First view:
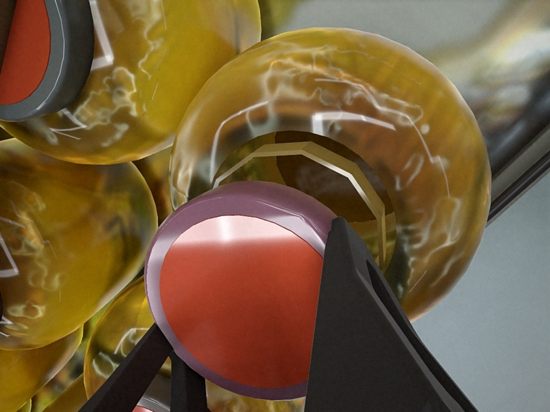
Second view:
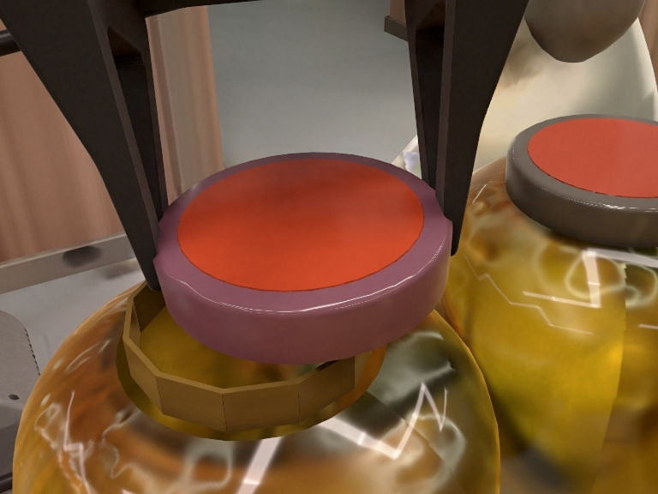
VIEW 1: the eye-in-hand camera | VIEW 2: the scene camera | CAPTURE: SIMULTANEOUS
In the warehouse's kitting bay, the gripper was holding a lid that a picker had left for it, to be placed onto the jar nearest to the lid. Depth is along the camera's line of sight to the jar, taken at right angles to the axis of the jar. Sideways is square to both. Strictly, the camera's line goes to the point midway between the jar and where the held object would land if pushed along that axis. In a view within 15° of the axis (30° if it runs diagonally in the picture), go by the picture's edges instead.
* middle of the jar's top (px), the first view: (287, 241)
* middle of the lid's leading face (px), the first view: (262, 283)
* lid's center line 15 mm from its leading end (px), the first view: (246, 307)
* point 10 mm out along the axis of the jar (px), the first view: (278, 255)
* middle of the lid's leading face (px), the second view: (305, 265)
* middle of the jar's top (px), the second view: (250, 303)
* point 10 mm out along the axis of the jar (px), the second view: (247, 270)
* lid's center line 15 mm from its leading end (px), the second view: (300, 215)
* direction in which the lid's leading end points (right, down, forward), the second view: [0.06, 0.82, 0.56]
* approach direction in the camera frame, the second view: [0.01, 0.84, 0.54]
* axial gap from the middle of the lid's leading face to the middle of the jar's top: 4.8 mm
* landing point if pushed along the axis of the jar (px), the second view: (305, 280)
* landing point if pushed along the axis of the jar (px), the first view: (266, 276)

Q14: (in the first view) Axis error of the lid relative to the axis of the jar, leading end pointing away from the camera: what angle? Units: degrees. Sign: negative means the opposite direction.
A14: 3

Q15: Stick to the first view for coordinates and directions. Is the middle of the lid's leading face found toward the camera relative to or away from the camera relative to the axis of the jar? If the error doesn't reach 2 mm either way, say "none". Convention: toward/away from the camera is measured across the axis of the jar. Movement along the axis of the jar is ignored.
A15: away

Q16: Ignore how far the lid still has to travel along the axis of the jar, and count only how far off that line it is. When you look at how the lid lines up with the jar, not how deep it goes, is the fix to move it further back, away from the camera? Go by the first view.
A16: No

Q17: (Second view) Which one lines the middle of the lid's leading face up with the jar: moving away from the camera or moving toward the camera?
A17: toward

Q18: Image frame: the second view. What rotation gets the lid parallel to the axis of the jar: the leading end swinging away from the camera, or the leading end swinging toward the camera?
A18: toward

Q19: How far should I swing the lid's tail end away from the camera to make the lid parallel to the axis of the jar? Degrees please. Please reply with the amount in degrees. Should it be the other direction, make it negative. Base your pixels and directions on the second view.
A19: 2

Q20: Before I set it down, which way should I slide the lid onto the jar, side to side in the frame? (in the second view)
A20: Left
